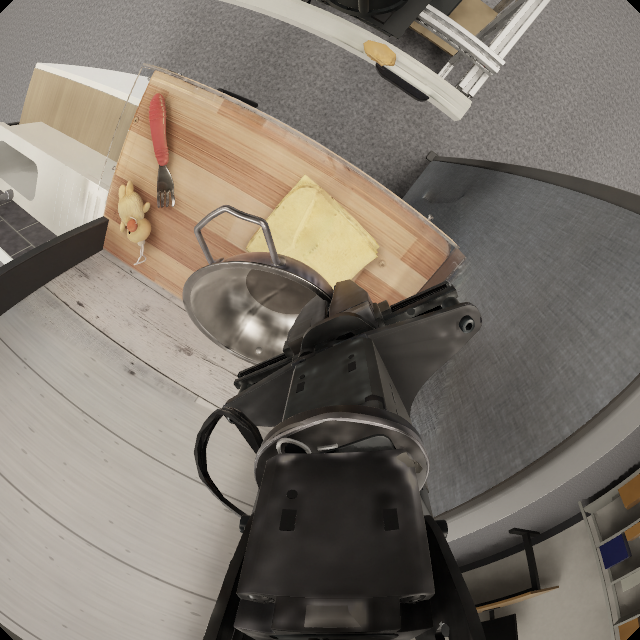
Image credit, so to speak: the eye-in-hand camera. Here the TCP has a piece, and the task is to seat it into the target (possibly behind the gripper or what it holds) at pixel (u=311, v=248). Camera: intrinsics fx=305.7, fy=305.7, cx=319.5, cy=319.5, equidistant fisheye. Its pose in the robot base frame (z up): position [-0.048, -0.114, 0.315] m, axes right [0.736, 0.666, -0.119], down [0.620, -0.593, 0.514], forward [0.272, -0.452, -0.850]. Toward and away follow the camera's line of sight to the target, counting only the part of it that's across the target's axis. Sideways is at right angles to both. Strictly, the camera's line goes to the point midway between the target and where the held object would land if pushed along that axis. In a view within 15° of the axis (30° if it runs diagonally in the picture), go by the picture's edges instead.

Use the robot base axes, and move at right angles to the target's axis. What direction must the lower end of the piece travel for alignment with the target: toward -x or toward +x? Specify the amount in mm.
+x, 11.6 mm
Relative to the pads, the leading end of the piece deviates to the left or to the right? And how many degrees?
Right, 20.7°
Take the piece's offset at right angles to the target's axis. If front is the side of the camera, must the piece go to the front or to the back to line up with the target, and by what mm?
To the back, 17.7 mm.
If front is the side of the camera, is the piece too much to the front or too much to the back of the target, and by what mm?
Too much to the front, 17.7 mm.
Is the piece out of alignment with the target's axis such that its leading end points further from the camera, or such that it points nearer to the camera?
Nearer
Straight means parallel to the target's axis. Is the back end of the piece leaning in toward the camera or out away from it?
away
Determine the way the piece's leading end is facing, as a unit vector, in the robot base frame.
[-0.17, 0.33, -0.93]
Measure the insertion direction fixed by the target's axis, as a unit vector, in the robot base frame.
[0.00, 0.00, -1.00]
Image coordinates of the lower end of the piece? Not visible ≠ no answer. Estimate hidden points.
(280,289)
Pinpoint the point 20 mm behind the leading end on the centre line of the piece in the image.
(270,314)
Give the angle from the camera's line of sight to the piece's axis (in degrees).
50.4°
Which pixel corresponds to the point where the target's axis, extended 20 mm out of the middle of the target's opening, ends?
(308,254)
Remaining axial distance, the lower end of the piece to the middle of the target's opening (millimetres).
Hard to tell from this far: about 123 to 156 mm. A closer look would help.
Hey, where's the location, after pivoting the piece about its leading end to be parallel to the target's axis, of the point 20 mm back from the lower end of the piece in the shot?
(272,304)
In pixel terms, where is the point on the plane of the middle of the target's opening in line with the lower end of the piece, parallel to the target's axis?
(312,230)
